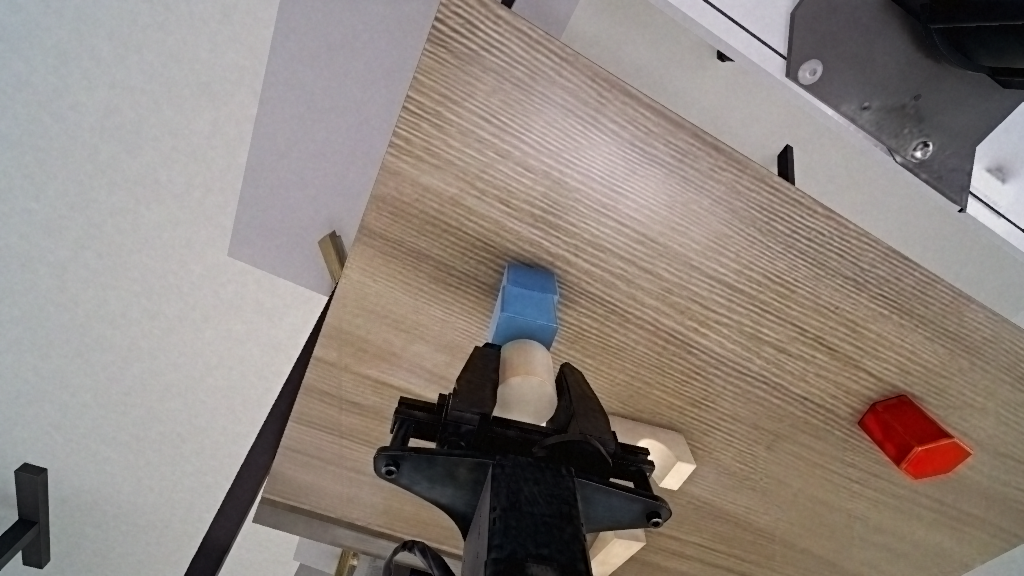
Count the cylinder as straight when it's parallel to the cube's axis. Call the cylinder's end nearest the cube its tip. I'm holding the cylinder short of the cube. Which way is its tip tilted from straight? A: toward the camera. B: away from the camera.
B
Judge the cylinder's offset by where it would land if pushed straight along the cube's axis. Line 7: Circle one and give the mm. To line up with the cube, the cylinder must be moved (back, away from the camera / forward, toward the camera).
Forward, toward the camera, 11 mm
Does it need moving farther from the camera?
No.
